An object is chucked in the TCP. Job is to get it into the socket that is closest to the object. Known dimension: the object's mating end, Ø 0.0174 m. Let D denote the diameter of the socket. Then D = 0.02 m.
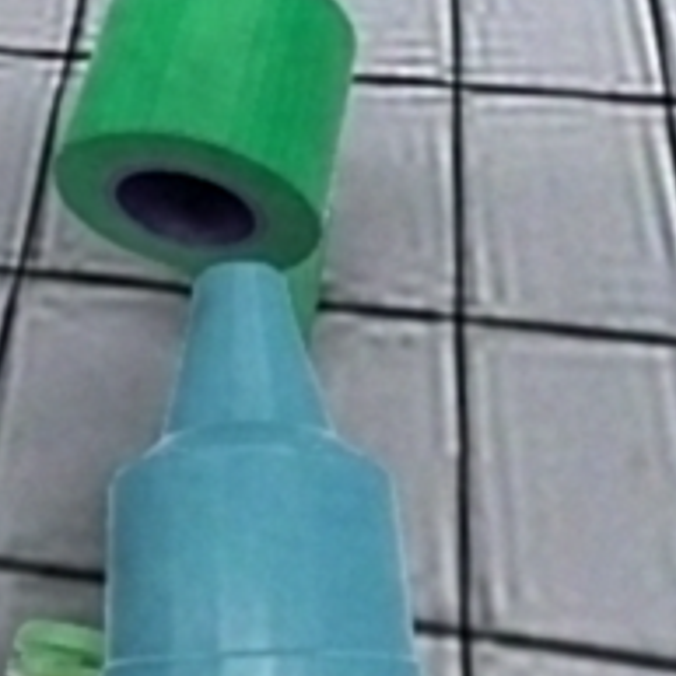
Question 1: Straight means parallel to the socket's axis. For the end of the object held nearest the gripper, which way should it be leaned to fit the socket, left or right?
left

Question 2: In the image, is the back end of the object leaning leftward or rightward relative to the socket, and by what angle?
Rightward, 15°

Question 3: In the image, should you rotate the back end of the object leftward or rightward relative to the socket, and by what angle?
Leftward, 15°

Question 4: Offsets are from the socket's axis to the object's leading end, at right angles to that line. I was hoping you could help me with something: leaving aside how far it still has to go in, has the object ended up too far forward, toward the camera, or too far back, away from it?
forward

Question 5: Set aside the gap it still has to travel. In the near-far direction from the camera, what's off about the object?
It's too near the camera.

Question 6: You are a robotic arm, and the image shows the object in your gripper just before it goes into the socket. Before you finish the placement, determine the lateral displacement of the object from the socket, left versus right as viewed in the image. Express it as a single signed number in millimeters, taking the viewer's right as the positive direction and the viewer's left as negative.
+9.1 mm

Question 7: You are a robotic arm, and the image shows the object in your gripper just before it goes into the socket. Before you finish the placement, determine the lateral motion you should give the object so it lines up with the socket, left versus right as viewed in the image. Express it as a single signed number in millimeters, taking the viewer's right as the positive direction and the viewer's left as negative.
-9.1 mm

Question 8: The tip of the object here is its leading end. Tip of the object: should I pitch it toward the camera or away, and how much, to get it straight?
Away, 4°

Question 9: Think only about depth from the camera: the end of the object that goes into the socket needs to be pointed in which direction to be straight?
Away from the camera

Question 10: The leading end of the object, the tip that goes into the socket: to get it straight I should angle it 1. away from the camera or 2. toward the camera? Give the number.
1
